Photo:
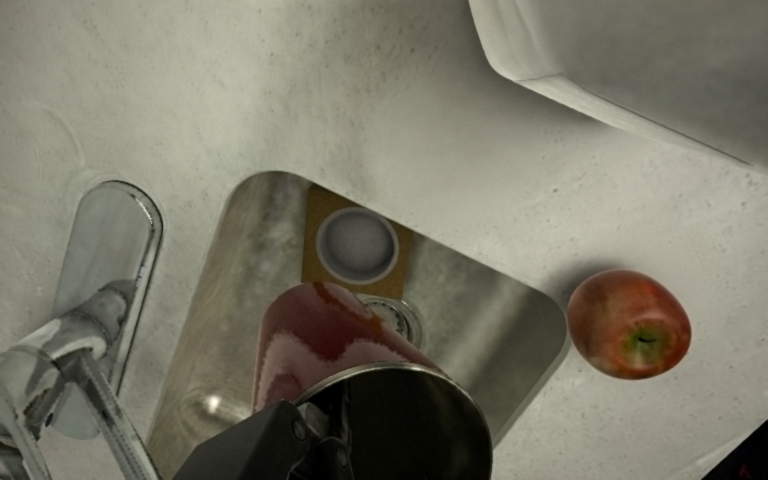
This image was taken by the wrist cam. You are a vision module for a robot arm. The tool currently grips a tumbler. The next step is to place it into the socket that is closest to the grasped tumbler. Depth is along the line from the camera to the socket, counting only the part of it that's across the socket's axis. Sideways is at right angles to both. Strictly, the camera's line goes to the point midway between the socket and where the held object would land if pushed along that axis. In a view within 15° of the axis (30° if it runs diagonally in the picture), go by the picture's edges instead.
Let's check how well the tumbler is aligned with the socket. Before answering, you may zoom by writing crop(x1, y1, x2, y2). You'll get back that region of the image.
crop(40, 20, 500, 480)
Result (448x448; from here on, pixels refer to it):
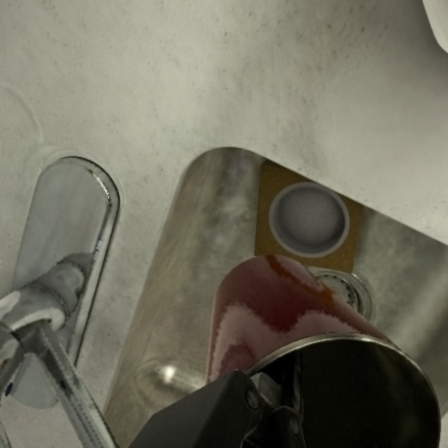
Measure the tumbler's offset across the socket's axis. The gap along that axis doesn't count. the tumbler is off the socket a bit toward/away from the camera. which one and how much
toward, 9.8 mm
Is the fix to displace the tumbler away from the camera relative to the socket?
Yes
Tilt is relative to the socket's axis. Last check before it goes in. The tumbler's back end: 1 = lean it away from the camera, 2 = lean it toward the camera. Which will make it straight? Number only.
1
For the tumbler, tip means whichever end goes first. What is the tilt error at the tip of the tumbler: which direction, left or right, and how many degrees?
Left, 17°
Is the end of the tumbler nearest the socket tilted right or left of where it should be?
left
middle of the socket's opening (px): x=308, y=221
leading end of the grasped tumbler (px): x=267, y=305
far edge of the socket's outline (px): x=295, y=250
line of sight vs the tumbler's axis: 23°
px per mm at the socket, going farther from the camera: 0.9
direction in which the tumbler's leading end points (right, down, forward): [-0.30, -0.16, 0.94]
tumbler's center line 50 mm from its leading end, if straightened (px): x=244, y=356
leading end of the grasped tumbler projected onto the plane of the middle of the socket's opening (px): x=310, y=212
